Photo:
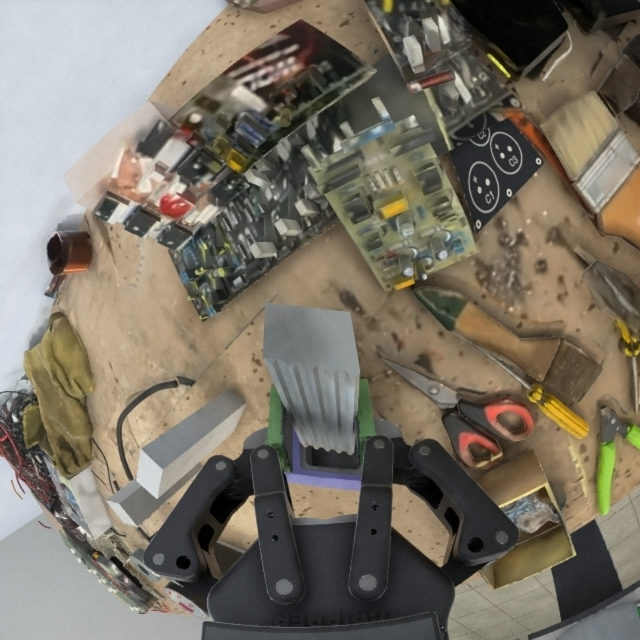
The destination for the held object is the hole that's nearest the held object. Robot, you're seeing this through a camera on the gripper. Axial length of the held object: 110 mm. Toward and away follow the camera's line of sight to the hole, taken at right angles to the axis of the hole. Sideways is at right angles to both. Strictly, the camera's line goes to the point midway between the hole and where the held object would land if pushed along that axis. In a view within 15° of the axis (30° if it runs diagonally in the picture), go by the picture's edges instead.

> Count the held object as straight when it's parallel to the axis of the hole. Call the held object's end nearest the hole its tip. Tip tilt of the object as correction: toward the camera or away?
As correction, the tip should be tilted 15° toward the camera.
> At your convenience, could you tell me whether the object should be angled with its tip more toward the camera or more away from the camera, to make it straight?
Toward
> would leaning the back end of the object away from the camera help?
yes
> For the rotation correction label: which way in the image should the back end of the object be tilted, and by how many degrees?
Left, 6°
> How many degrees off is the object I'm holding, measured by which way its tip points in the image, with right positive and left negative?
-6°
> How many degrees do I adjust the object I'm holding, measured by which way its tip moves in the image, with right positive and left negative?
6°
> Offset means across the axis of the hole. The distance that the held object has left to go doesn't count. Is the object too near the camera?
No
